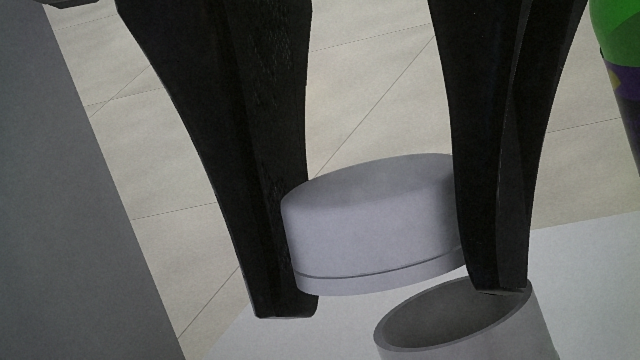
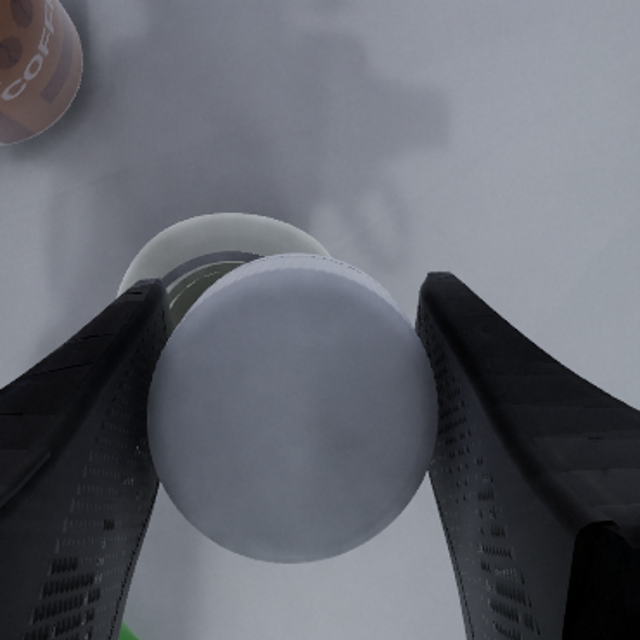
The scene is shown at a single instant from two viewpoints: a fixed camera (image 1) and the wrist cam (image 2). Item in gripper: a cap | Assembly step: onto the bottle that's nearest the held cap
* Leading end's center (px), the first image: x=390, y=262
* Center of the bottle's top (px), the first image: x=452, y=310
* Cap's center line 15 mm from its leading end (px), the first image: x=374, y=191
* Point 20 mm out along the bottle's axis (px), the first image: x=420, y=221
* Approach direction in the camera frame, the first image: [0.33, 0.90, 0.29]
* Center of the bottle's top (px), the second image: x=229, y=352
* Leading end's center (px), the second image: x=296, y=381
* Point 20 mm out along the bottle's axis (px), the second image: x=227, y=366
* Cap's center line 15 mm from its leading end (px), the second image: x=294, y=411
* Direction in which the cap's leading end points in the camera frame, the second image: [-0.05, 0.03, 1.00]
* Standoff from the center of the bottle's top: 11.4 mm
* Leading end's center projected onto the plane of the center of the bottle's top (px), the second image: x=291, y=372
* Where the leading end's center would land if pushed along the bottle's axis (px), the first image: x=409, y=312
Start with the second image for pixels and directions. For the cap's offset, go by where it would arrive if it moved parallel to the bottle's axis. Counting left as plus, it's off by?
-10.2 mm
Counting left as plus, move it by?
10.2 mm
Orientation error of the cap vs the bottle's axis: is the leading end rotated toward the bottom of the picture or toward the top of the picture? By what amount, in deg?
Up, 7°
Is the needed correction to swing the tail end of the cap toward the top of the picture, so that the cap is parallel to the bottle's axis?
Yes
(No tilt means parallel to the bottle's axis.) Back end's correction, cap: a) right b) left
a
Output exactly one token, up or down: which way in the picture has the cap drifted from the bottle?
down
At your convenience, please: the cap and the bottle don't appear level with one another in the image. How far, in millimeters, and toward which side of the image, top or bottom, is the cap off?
Toward the bottom, 3.3 mm
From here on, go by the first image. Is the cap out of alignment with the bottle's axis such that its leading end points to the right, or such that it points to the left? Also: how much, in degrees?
Left, 7°
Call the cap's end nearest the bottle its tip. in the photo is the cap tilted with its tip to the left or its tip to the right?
left
